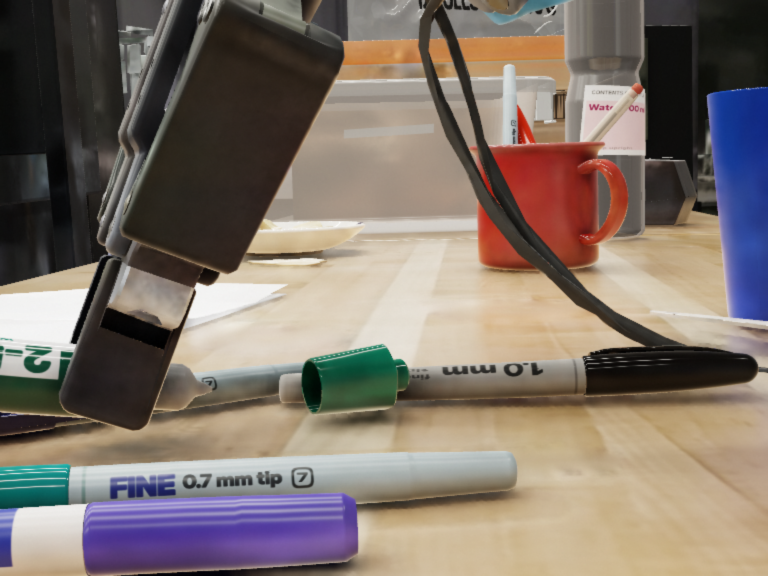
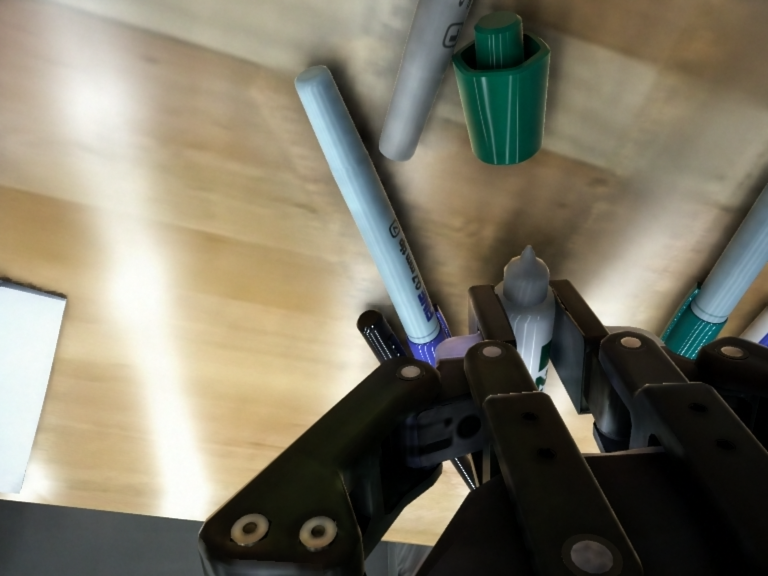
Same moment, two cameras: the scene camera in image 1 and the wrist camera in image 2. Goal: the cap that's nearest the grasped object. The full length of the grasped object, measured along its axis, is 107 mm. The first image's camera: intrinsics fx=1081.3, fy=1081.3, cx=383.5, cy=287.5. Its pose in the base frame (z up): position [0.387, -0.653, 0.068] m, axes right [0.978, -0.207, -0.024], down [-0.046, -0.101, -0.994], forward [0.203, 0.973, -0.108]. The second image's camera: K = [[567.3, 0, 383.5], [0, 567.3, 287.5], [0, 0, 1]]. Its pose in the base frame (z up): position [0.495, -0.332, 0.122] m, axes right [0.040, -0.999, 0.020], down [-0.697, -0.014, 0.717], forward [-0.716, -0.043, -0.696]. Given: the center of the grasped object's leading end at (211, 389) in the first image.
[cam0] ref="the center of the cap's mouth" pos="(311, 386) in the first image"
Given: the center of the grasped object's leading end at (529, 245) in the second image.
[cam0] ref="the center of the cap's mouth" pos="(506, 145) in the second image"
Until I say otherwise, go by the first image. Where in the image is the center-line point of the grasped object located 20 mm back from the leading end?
(132, 382)
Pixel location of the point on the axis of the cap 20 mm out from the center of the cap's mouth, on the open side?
(241, 394)
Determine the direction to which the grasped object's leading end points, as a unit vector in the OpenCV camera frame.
[0.94, 0.12, 0.31]
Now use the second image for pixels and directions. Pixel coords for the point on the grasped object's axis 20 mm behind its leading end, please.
(522, 307)
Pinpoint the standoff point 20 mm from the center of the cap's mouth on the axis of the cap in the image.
(510, 213)
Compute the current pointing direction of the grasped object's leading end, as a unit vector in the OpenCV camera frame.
[-0.06, -0.81, -0.59]
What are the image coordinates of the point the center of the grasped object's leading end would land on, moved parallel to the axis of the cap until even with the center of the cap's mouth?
(526, 149)
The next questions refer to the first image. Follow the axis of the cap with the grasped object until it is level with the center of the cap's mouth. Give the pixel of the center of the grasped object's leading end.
(316, 378)
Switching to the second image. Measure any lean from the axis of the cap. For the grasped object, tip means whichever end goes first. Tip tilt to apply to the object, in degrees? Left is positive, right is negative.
+7.0°
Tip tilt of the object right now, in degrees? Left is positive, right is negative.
-7.0°
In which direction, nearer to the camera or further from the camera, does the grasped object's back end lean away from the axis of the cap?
Nearer
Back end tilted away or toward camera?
toward
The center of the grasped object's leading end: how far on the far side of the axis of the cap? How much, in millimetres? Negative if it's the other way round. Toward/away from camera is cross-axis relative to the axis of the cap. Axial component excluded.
-2.4
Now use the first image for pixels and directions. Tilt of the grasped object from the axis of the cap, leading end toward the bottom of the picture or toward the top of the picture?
Down
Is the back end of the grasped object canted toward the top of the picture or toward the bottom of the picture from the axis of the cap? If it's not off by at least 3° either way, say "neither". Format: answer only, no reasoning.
Up
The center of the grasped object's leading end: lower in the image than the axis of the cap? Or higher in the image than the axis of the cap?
Higher
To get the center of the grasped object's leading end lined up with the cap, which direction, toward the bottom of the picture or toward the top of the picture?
Down
